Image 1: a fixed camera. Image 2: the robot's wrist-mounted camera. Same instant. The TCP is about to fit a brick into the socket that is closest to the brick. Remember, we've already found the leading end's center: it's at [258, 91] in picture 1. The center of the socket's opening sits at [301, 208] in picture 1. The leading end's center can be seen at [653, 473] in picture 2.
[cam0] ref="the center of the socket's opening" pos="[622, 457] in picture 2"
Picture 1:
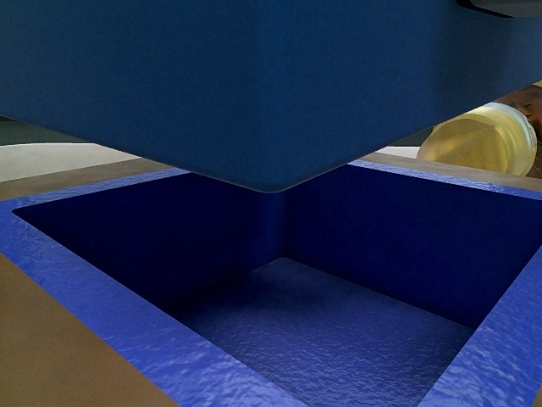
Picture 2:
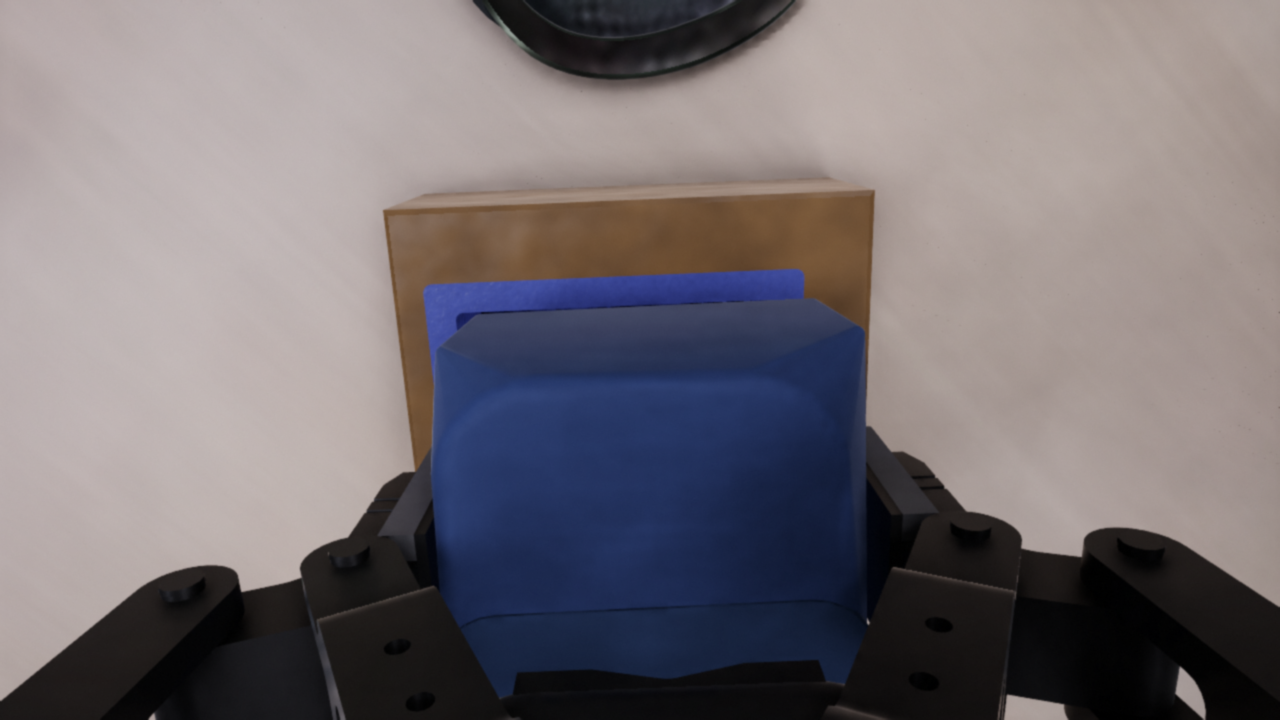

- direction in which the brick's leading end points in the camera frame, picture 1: [0.03, 0.93, 0.37]
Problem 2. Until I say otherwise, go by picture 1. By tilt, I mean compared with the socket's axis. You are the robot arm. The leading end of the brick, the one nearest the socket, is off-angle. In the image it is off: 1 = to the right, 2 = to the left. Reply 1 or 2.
1
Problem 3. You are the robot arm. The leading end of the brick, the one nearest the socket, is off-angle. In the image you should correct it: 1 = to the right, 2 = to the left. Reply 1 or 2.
2
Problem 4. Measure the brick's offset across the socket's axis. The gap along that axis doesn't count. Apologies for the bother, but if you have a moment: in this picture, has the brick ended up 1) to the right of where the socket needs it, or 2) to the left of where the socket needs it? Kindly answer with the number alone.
2
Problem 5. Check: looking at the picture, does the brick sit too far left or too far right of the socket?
Too far left
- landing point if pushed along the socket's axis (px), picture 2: [649, 438]
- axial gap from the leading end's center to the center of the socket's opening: 18.6 mm
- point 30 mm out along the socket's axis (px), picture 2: [623, 521]
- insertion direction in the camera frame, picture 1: [-0.01, 0.95, 0.32]
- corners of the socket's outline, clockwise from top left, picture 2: [455, 313], [773, 299], [771, 586], [484, 600]
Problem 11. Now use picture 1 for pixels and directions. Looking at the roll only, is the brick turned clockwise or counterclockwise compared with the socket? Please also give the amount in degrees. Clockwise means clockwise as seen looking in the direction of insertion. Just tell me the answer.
0 deg
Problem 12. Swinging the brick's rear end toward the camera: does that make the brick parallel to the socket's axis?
no
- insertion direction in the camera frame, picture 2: [-0.03, -0.28, 0.96]
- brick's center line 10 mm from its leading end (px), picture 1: [255, 21]
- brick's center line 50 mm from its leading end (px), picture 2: [663, 598]
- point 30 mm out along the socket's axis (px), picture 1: [309, 12]
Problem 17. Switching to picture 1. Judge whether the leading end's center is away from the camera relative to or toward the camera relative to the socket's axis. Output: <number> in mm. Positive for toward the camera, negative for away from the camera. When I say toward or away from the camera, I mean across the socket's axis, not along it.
-0.8
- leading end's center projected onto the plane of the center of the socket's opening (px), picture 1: [258, 205]
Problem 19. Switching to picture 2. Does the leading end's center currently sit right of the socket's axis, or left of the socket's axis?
right
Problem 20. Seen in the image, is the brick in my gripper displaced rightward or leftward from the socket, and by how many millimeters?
Rightward, 6.2 mm
